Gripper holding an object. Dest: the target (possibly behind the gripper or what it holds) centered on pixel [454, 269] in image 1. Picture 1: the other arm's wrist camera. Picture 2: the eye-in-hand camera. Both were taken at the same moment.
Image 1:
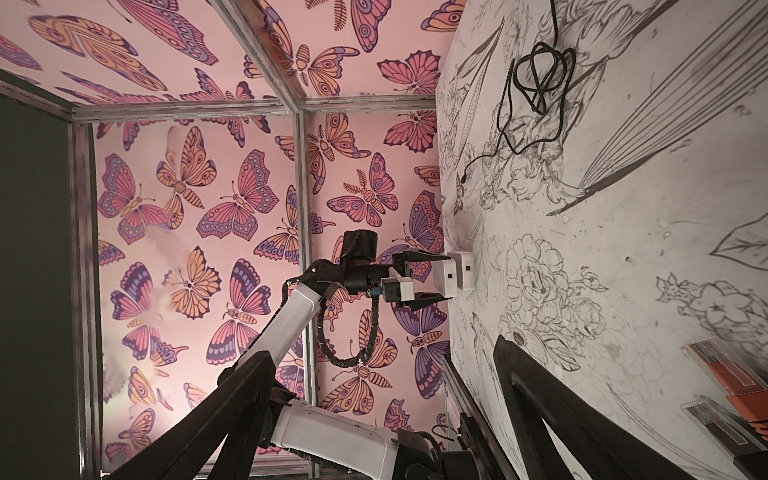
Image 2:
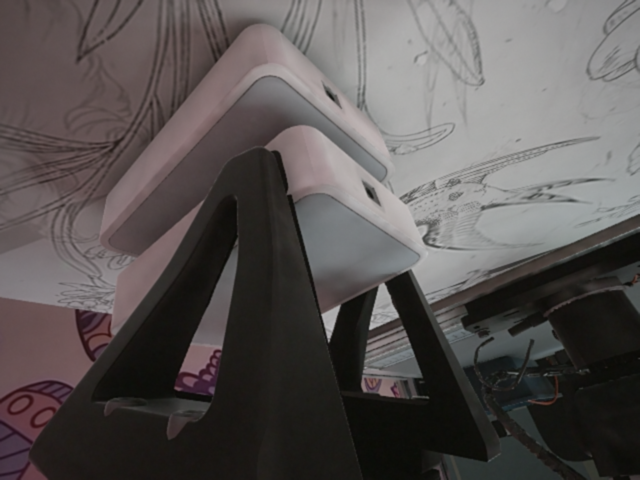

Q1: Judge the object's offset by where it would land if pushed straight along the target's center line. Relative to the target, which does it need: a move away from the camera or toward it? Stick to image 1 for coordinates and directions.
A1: toward
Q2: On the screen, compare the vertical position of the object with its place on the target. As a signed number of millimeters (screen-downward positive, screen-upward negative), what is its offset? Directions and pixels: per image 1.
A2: +10 mm
